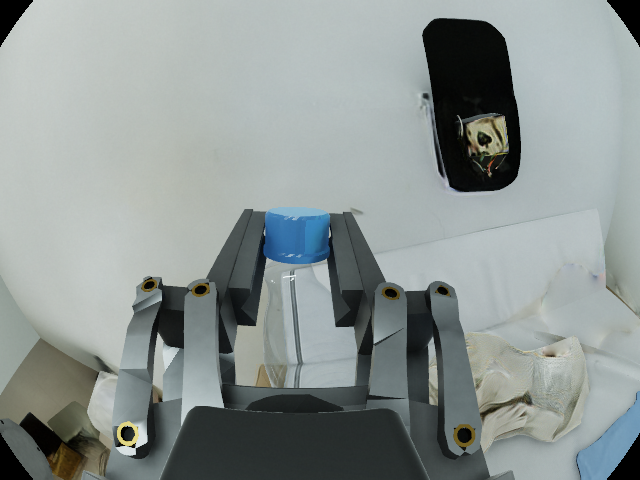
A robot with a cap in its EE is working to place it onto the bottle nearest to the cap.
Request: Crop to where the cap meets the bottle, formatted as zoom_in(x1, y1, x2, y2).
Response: zoom_in(230, 180, 350, 300)
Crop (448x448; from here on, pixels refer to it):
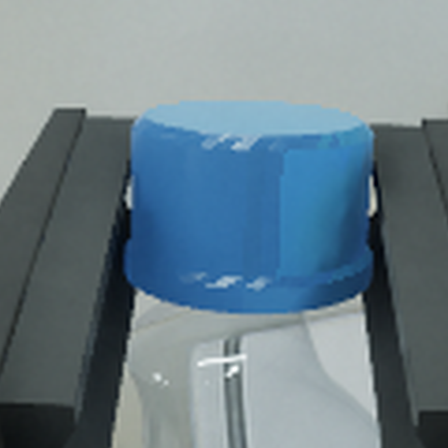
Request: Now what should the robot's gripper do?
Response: Swing the cap's tail end 17 degrees to the left and 8 degrees toward the viewer, pivoting on its lower end. Move the cap 7 mm to the left and 3 mm away from the viewer. Then guide it straight on.
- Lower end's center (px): [248, 271]
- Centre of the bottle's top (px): [211, 325]
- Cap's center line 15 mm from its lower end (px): [251, 160]
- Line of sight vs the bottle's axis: 60 degrees
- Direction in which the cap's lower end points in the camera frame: [-0.05, 0.96, 0.26]
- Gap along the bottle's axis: 8 mm
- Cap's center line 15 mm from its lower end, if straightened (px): [220, 170]
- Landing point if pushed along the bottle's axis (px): [262, 321]
